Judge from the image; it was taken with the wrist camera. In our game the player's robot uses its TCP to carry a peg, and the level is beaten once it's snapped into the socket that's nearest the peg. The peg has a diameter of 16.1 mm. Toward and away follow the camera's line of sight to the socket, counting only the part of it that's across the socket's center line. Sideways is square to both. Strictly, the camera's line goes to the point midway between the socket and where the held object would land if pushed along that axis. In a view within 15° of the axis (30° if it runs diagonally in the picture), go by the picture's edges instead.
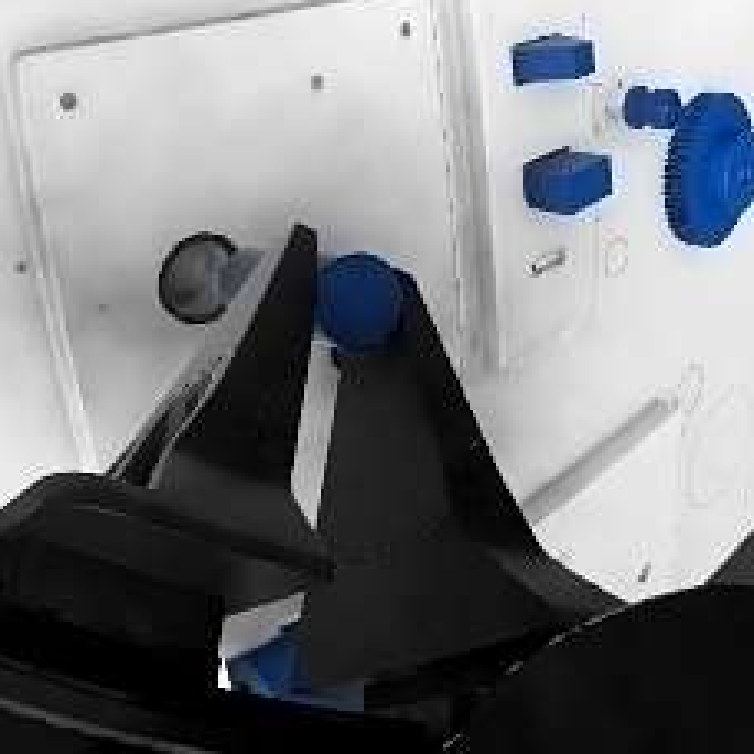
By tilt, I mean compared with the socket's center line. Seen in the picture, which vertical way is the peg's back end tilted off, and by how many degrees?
Up, 5°
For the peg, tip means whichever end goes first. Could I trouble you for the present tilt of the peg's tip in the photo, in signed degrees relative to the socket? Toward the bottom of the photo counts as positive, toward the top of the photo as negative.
+5°
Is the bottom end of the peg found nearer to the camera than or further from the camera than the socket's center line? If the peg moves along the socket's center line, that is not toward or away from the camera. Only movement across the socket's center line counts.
Further
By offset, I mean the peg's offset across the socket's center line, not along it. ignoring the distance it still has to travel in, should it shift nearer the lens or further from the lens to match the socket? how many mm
nearer the lens, 2.8 mm
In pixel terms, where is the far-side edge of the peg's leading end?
(287, 298)
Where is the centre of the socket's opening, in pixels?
(201, 279)
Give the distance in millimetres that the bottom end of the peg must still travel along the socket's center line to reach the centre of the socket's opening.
14.5 mm
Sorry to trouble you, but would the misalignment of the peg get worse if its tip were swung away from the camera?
Yes
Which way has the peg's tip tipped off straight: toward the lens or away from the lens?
Away from the lens, by 17°.
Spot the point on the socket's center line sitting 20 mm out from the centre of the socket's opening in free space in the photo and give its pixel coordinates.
(250, 304)
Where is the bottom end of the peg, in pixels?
(255, 283)
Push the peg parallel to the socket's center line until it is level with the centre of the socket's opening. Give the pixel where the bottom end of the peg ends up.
(219, 267)
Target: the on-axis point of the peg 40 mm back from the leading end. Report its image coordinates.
(335, 298)
